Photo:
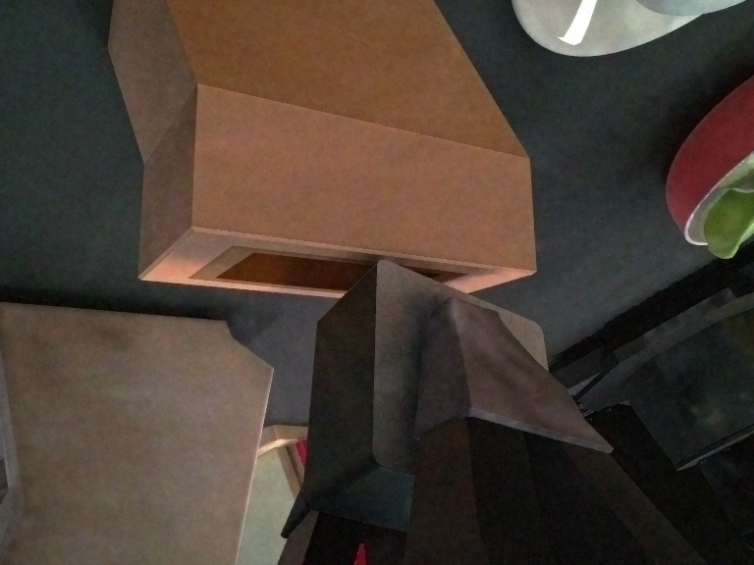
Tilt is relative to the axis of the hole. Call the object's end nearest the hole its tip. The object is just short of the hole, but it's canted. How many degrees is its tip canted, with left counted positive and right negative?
-2°

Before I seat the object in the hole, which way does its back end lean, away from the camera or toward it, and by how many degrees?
Toward the camera, by 25 degrees.

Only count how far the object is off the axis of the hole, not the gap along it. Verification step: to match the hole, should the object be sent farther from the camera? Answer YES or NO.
YES

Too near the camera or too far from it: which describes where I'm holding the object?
Too near the camera.

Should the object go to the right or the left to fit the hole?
It should go to the left.

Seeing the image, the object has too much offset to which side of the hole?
The right

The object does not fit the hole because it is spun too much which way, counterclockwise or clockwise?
clockwise

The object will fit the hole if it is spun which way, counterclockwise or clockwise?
counterclockwise

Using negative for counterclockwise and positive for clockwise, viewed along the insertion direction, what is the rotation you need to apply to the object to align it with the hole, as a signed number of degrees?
-3°
